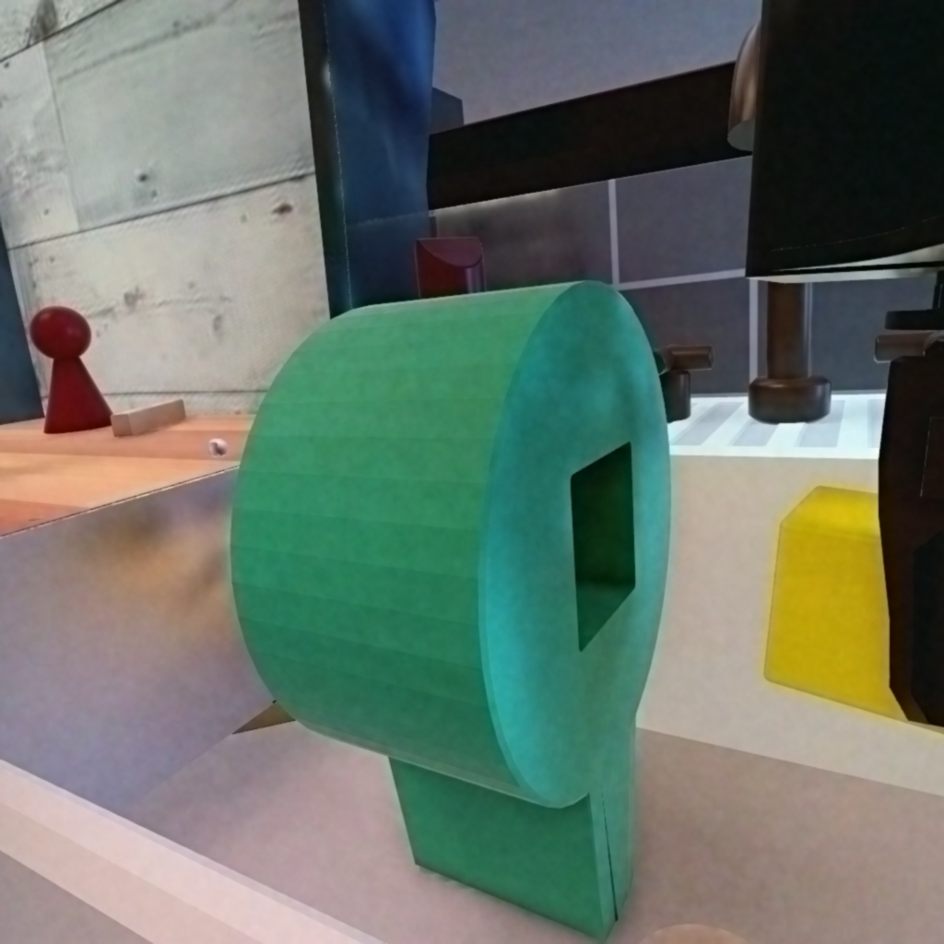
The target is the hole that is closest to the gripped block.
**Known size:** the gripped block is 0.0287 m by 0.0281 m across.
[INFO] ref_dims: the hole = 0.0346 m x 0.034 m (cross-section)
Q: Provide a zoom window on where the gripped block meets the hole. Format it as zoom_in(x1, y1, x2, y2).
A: zoom_in(454, 250, 944, 740)
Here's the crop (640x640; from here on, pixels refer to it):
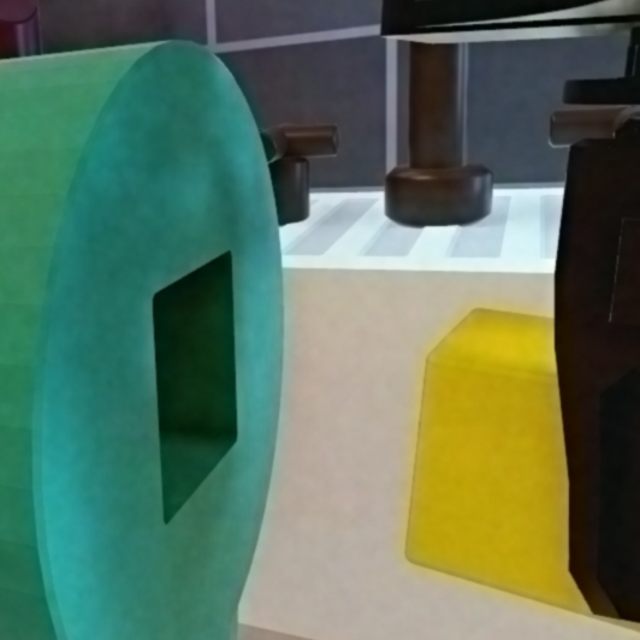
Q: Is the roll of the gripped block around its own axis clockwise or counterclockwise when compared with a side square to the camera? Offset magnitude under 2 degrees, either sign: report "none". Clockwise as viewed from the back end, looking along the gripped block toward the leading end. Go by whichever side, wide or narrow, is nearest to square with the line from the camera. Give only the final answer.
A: Counterclockwise
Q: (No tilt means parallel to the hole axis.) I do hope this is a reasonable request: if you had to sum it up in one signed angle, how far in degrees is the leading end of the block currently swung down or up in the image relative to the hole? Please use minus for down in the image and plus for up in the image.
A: +6°
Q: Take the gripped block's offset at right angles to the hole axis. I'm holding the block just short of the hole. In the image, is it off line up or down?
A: down
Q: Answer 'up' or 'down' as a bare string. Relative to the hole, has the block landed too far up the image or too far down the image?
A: down
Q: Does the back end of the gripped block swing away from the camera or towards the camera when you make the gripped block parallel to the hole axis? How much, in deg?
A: Away, 4 degrees
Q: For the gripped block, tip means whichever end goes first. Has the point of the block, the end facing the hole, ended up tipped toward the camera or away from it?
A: Away from it
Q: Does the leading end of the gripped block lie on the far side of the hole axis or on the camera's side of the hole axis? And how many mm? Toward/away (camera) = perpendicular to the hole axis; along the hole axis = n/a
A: Far side, 1.4 mm
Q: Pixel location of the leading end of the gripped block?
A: (438, 425)
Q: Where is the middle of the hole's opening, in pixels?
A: (200, 377)
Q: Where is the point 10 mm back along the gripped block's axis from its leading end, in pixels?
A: (522, 443)
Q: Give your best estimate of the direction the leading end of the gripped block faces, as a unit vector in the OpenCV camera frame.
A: [-0.80, -0.14, 0.58]
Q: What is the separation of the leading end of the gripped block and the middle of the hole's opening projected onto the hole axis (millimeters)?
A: 33.5 mm
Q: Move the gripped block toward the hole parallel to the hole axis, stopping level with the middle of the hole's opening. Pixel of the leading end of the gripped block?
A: (201, 400)
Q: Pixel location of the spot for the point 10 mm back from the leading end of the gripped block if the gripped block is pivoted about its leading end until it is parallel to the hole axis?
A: (523, 434)
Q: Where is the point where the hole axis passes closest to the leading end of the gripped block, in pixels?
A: (439, 399)
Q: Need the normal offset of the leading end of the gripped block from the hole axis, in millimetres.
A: 3.9 mm
